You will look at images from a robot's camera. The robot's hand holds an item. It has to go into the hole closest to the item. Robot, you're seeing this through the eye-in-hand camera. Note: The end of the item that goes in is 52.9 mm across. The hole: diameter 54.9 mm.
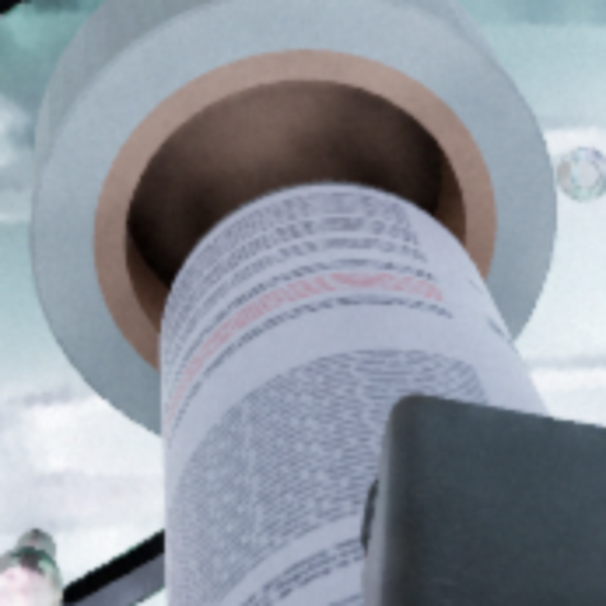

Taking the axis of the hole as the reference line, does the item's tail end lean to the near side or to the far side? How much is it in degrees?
6.7° to the near side
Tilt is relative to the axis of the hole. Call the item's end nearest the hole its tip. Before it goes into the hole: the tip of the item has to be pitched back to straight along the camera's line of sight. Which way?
Toward the lens
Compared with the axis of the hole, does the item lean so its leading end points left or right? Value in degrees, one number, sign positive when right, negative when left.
0.3
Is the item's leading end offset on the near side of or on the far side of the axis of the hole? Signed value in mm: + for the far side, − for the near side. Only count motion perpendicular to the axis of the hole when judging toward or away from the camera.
15.7
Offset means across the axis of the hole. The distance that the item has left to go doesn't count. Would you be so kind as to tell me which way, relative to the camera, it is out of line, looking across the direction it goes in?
Away from the camera
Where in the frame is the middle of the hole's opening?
(296, 238)
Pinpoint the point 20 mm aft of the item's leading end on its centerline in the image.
(337, 386)
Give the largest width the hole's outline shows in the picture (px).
343
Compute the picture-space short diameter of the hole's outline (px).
303
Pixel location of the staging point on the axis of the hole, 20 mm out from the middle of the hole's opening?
(312, 300)
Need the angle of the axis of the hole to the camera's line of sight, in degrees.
28.0
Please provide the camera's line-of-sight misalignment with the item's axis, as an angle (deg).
24.5
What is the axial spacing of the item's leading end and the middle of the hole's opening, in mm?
3.4
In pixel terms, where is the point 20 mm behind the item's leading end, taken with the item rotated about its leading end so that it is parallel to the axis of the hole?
(341, 399)
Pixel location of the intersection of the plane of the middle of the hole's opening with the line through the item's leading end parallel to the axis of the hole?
(321, 320)
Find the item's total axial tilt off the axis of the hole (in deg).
6.7
